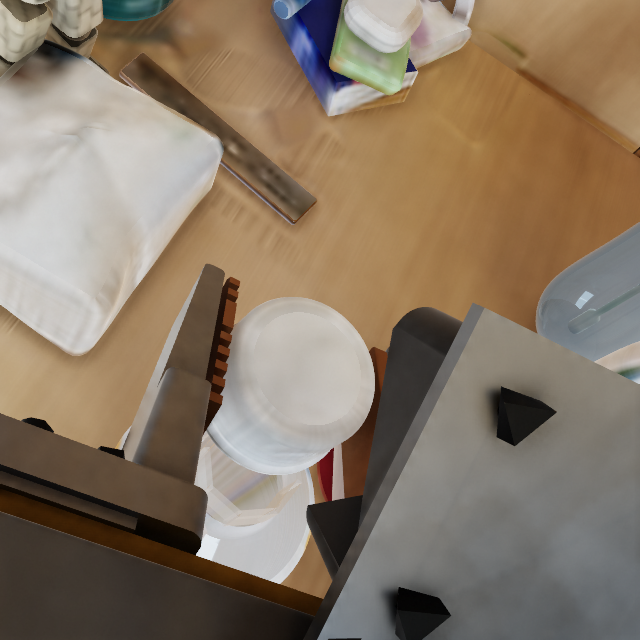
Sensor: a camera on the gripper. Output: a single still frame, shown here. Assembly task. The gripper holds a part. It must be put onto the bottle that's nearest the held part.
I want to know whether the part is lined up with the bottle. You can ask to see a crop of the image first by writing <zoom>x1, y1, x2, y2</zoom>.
<zoom>100, 260, 410, 570</zoom>
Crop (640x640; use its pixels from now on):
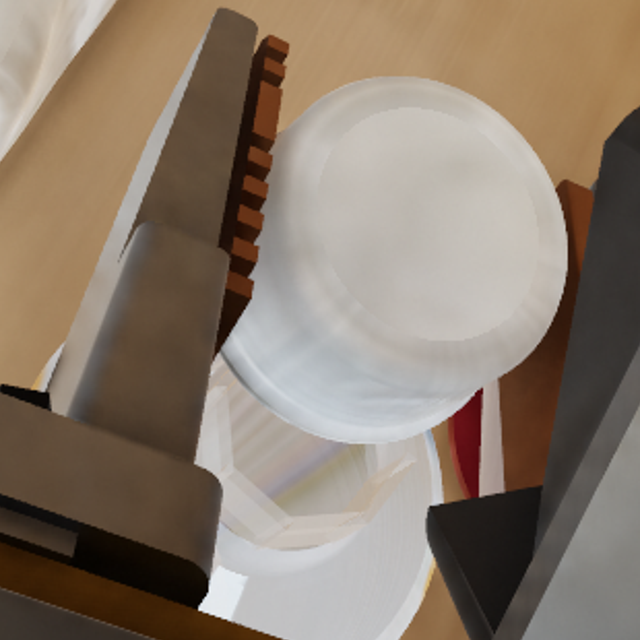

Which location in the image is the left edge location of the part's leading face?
(193, 255)

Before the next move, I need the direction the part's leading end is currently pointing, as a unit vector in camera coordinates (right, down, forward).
[-0.45, 0.38, 0.81]

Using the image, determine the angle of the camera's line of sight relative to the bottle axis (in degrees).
22°

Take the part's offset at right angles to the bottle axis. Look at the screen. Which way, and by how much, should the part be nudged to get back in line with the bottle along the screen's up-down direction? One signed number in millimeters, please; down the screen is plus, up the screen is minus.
+4.0 mm

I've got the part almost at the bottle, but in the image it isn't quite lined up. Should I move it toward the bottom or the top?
bottom

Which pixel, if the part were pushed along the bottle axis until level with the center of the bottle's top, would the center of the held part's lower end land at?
(250, 381)

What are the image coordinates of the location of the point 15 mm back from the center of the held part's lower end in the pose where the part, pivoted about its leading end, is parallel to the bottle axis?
(407, 225)

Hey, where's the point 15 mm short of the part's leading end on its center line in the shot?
(421, 228)

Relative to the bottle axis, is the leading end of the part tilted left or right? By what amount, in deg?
left, 5°

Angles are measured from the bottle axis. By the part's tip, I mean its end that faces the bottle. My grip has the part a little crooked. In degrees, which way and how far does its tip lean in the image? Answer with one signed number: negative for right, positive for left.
5°

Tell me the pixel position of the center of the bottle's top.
(317, 424)

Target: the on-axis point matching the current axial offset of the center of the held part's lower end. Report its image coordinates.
(432, 332)

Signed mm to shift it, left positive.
-8.0 mm

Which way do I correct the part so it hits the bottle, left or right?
right

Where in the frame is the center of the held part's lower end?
(351, 280)
